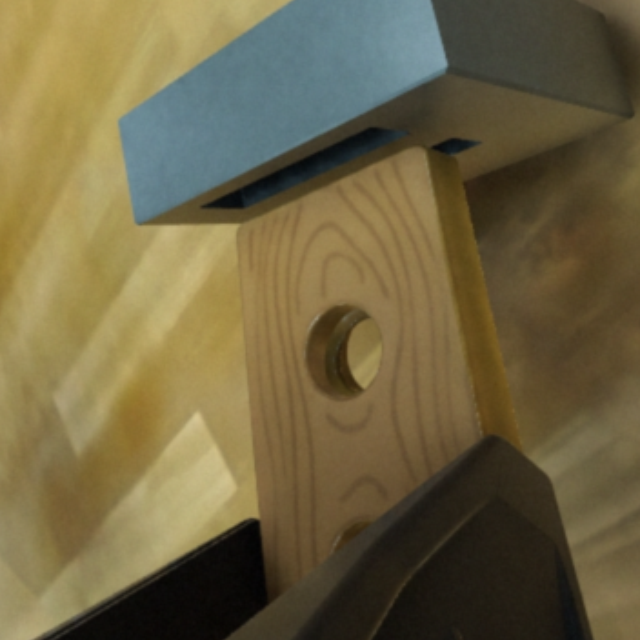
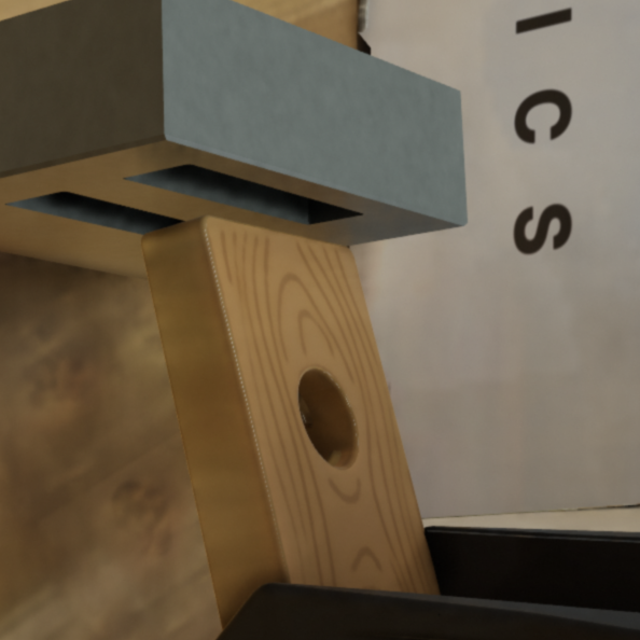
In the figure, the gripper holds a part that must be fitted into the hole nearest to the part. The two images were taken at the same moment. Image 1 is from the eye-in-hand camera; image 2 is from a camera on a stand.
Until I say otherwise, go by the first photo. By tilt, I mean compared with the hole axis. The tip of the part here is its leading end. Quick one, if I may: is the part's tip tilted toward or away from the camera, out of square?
Away
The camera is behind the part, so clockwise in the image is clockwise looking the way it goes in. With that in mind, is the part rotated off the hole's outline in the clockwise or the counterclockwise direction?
It's rotated off in the clockwise direction.
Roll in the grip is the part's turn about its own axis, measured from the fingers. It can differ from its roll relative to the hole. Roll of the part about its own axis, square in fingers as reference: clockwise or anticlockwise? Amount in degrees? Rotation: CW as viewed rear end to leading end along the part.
0°
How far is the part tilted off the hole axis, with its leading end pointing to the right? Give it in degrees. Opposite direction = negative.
4
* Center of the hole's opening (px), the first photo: [298, 173]
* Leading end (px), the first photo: [336, 188]
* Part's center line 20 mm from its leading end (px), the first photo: [354, 304]
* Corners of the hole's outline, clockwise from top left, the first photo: [197, 208], [368, 126], [414, 132], [244, 208]
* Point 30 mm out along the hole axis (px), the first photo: [336, 351]
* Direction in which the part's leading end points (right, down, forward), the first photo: [-0.13, -0.92, 0.36]
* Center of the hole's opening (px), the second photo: [251, 197]
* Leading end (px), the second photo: [252, 234]
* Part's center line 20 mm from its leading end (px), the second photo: [283, 373]
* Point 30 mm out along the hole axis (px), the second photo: [257, 416]
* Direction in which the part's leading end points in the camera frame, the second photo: [-0.20, -0.94, 0.26]
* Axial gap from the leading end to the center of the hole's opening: 4 mm
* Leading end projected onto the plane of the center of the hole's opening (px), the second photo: [251, 206]
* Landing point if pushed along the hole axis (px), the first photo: [331, 165]
